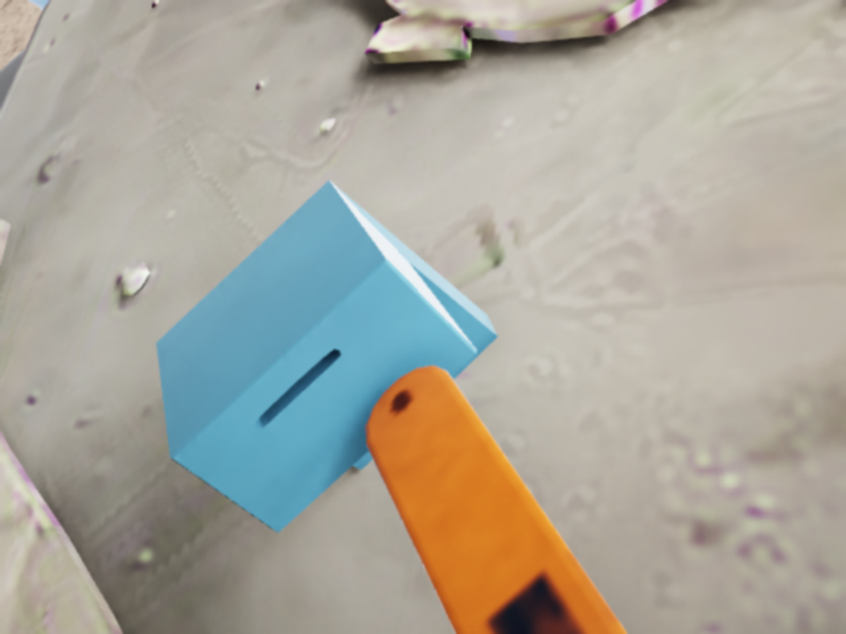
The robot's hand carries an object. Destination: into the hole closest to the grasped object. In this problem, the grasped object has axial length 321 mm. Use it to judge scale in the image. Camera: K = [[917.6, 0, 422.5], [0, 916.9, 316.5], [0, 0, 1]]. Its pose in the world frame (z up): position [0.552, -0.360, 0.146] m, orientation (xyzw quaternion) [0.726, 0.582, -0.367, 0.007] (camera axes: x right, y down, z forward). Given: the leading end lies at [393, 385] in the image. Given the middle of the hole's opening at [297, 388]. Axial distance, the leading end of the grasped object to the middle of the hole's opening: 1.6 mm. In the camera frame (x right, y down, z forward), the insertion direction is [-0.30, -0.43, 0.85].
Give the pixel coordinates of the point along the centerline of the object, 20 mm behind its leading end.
[440, 468]
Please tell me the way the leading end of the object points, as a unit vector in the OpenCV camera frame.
[-0.31, -0.44, 0.85]
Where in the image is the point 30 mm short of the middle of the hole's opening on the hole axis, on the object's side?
[349, 525]
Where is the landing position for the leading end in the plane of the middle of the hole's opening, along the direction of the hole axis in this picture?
[390, 379]
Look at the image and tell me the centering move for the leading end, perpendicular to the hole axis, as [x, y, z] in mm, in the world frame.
[2.2, -9.0, 9.3]
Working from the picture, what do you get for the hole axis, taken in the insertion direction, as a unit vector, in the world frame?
[-0.82, -0.49, -0.28]
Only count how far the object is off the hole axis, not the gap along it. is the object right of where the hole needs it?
yes
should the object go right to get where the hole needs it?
no
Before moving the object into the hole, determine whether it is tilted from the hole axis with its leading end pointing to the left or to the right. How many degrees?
0°
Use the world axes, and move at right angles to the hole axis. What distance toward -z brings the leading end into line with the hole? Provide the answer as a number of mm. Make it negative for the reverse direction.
-9.3
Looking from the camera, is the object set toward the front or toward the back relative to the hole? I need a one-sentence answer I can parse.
It is set toward the back.
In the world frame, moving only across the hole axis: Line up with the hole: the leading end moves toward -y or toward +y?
-y
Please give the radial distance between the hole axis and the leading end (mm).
13.1
